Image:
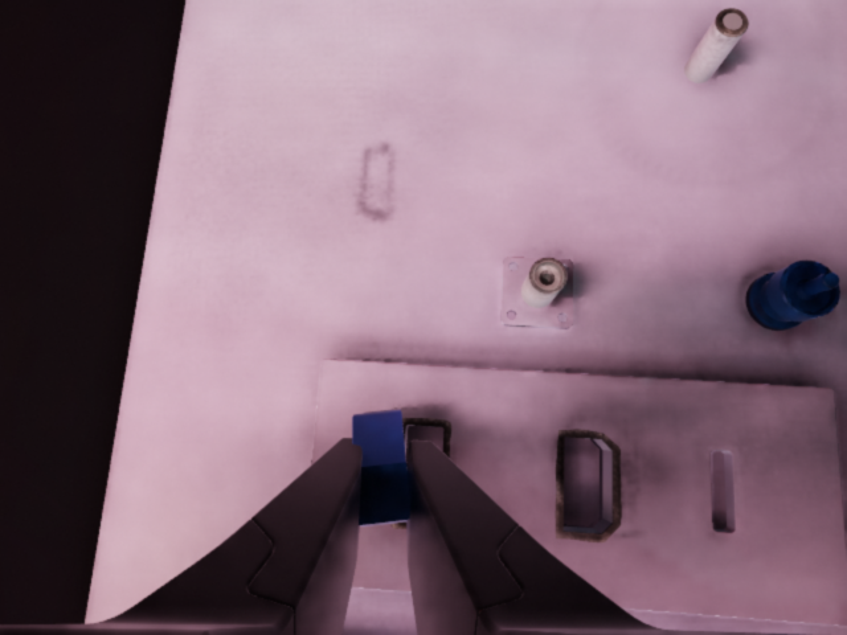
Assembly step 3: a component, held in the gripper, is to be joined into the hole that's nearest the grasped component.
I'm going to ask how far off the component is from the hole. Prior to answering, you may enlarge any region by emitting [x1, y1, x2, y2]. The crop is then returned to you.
[260, 360, 490, 590]
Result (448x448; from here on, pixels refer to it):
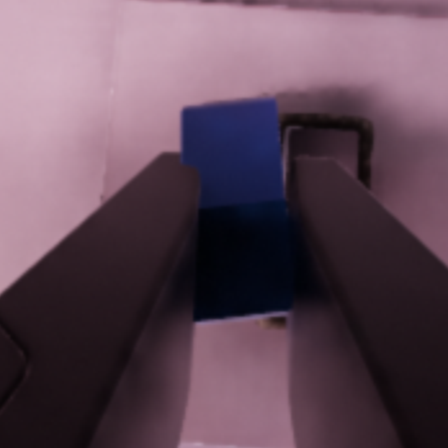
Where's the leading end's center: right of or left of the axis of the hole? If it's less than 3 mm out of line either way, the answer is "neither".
left
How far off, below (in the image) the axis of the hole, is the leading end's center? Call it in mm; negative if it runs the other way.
-4.4
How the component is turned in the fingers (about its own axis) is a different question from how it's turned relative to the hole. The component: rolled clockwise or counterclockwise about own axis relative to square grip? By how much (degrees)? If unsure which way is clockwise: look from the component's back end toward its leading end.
8° counterclockwise
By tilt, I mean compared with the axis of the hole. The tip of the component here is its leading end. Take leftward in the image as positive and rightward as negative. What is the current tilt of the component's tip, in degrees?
6°
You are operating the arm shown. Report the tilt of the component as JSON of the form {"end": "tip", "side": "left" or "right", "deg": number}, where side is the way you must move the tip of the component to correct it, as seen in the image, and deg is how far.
{"end": "tip", "side": "right", "deg": 6}
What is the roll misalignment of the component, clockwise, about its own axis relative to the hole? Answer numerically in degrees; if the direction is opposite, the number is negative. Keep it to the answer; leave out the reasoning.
-9
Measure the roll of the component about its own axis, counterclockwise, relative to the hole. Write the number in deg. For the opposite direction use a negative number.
9
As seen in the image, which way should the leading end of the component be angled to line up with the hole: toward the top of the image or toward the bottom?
bottom
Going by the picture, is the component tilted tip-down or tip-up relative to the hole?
tip-up
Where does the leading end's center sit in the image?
[239, 182]
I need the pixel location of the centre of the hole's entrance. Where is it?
[316, 220]
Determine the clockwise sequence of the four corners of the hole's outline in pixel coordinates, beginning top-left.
[284, 125], [360, 130], [349, 317], [271, 312]
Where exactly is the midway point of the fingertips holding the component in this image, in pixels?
[236, 205]
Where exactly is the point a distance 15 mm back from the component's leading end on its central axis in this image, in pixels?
[239, 222]
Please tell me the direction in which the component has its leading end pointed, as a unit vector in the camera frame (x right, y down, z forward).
[-0.07, -0.02, 1.00]
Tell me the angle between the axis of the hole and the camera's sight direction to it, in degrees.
4
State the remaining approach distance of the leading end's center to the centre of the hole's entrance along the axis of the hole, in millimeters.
Can't tell exactly from nearly end-on: roughly 5 to 20 mm. A look from the side would help.
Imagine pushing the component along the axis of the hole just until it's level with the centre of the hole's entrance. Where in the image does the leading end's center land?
[247, 180]
